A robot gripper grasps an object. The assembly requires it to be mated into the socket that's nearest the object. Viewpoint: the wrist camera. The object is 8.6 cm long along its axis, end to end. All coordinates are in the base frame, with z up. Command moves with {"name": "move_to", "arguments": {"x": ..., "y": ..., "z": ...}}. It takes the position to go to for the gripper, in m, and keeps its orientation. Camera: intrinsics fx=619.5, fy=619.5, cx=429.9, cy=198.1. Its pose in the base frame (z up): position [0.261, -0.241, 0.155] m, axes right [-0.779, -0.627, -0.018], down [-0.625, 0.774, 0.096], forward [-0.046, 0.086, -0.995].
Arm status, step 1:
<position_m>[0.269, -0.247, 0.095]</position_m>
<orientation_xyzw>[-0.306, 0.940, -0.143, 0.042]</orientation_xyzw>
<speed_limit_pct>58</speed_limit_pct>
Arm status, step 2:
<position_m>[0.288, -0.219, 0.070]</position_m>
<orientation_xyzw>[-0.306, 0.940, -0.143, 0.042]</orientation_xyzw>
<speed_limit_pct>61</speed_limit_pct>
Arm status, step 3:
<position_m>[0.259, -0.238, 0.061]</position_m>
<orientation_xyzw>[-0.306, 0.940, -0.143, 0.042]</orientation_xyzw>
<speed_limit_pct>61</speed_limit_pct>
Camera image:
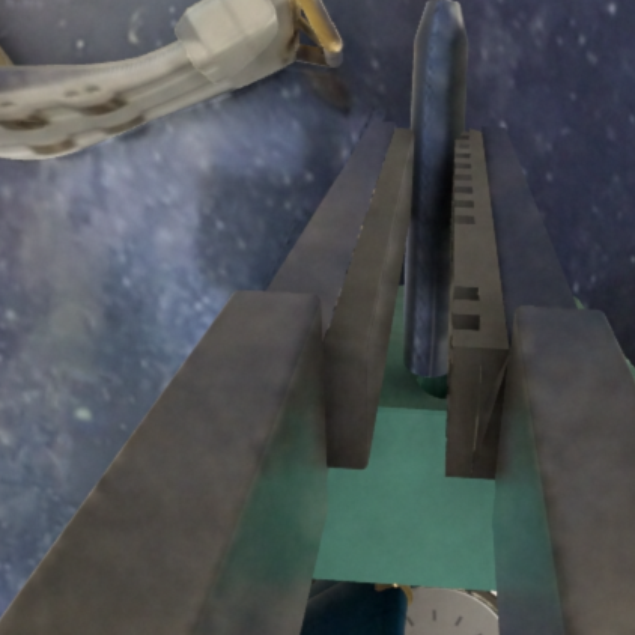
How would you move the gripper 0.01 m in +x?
{"name": "move_to", "arguments": {"x": 0.269, "y": -0.238, "z": 0.061}}
